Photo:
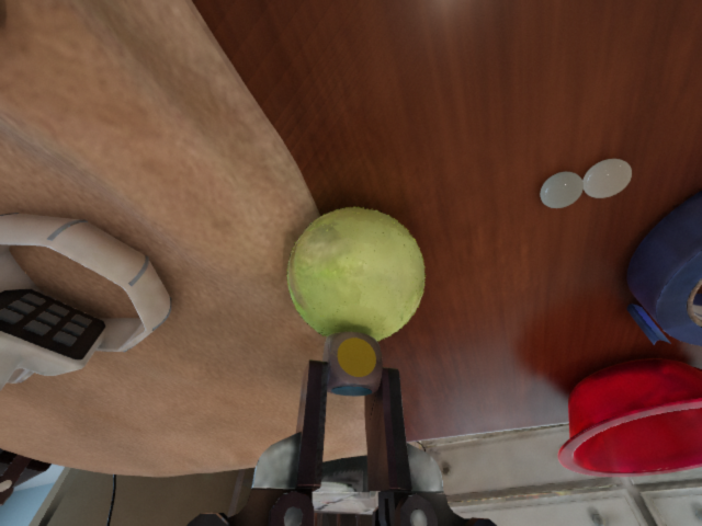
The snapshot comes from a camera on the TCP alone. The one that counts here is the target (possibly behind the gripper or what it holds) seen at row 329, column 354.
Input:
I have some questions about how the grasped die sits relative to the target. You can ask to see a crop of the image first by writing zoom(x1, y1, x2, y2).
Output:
zoom(300, 280, 430, 410)
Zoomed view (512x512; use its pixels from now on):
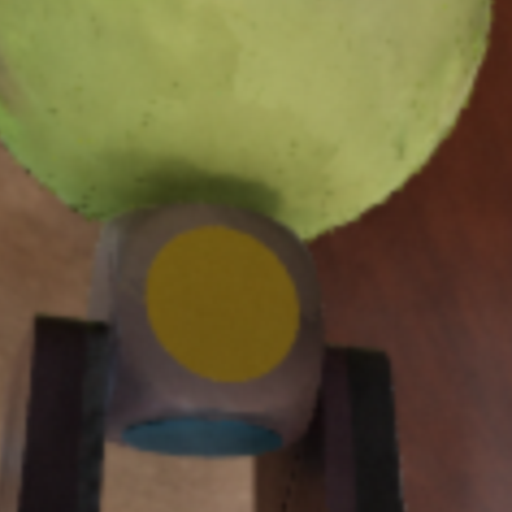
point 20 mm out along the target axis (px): (212, 373)
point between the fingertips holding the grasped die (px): (191, 363)
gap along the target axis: 0.32 cm
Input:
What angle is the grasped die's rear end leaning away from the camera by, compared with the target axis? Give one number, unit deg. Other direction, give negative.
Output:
15
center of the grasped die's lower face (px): (196, 236)
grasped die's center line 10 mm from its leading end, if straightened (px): (194, 323)
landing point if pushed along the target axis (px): (197, 210)
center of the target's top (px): (214, 194)
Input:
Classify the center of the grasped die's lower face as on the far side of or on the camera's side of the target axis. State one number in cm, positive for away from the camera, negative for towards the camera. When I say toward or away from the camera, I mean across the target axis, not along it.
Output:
0.27
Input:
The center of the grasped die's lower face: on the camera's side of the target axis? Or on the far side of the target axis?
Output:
far side
